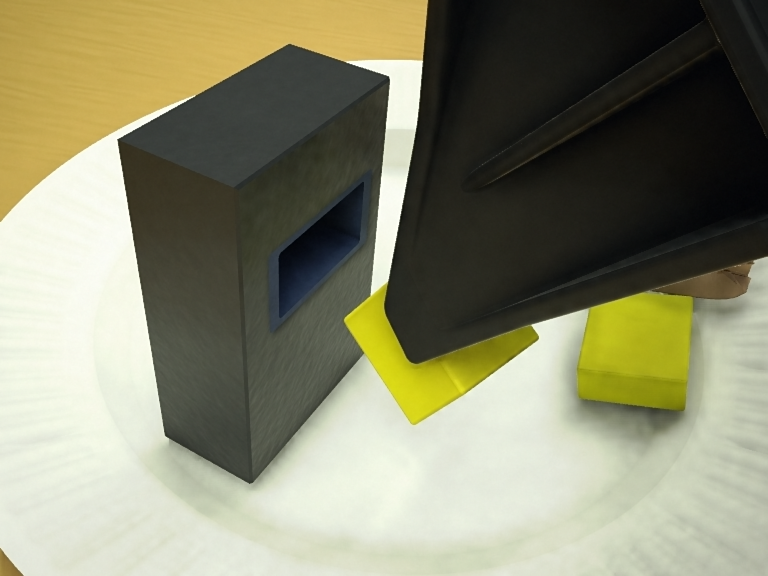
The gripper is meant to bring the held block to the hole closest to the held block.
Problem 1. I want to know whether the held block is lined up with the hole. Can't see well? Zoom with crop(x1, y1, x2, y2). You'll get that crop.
crop(120, 40, 530, 450)
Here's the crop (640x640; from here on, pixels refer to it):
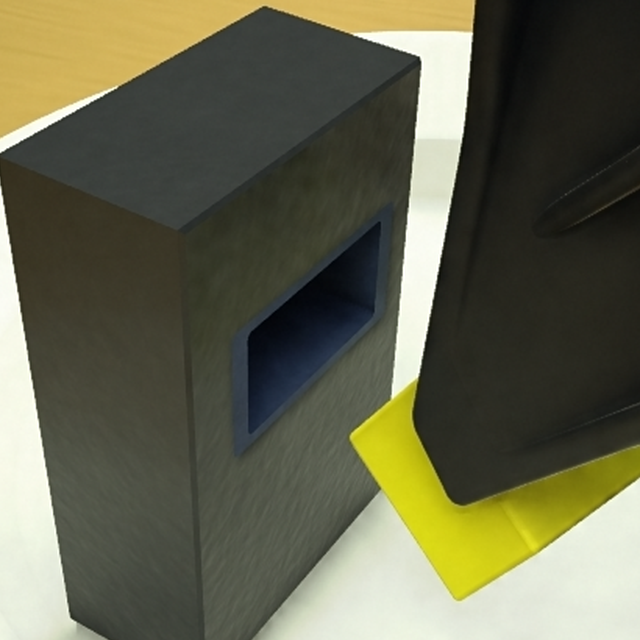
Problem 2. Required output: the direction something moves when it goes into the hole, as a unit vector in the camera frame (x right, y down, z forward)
[-0.87, -0.37, 0.33]
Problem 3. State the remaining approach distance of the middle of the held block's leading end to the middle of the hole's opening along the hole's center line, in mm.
19.4 mm
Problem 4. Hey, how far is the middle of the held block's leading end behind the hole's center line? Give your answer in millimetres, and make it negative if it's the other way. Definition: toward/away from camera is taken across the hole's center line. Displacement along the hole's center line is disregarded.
+2.8
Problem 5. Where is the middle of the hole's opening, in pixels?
(317, 324)
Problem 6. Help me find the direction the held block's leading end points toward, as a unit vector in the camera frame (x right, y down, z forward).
[-0.55, -0.82, 0.13]
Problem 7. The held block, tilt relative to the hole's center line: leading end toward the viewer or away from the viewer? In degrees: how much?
toward, 10 degrees
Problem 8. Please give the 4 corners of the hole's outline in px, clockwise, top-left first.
(247, 334), (381, 219), (374, 316), (248, 437)
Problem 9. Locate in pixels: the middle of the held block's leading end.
(453, 372)
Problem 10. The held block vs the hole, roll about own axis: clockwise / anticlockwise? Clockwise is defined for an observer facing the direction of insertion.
clockwise
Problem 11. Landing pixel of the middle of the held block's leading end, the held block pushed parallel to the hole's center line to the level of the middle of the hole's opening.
(328, 320)
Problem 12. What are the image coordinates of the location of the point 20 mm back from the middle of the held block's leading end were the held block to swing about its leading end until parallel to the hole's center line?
(592, 431)
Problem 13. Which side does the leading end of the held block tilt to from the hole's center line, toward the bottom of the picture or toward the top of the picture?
up
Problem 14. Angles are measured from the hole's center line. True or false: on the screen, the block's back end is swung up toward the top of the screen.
False
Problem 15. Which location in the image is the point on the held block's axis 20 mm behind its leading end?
(539, 500)
